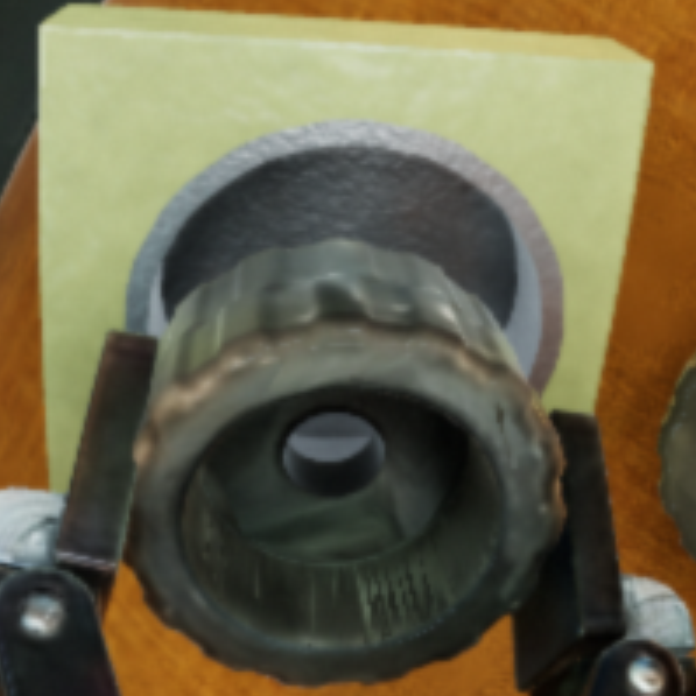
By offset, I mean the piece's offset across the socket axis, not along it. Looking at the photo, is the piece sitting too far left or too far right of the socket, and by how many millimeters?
Too far left, 4.2 mm

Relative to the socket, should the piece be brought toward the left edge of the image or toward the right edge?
It should be brought toward the right edge.

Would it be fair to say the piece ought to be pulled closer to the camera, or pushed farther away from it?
pulled

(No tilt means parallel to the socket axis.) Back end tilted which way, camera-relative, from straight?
Toward the camera.

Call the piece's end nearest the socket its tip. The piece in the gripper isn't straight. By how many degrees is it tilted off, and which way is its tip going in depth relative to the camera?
4°, tip away from the camera

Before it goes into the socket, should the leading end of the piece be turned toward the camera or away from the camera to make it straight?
toward
